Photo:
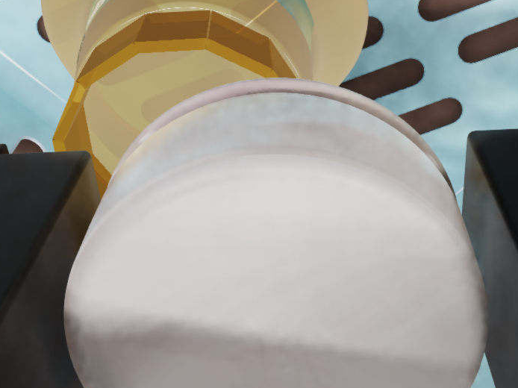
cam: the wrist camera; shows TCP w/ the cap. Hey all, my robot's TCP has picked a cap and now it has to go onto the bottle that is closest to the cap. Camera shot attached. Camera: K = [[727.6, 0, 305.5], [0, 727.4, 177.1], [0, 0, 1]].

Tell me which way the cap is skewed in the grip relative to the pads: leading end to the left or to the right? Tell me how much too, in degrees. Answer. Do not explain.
0 degrees

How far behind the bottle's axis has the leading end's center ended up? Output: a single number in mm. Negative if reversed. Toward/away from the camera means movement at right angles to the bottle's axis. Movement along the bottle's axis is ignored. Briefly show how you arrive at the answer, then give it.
Leading end at (281, 244), bottle at (185, 161)
Gap along the axis ≈ 17.2 mm
Pushed straight on, it lands at (275, 172)
Its miss has a component of 8.1 px away from the viewer
Scale that way ≈ 6.87 px/mm
Offset = 8.1 / 6.87 = 1.2 mm
Answer: 1.2

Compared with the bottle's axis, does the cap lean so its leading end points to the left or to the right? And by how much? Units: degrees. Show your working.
Leading end at (281, 244)
10 mm back along its center line: (278, 300)
If it were straight, that would be at (286, 301)
The difference has a component of 7.5 px to the left
At about 10.21 px/mm, that's 7.5 / 10.21 = 0.7 mm
Its back end leans asin(0.7 / 10) = 4° that way, so its leading end points to the right
Answer: 4 degrees right

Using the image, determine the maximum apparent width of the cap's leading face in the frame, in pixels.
358

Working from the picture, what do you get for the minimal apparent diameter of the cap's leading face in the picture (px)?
301

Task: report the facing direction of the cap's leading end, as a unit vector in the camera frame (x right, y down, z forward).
[0.00, -0.46, 0.89]

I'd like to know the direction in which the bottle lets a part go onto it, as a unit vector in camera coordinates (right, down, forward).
[-0.08, -0.47, 0.88]
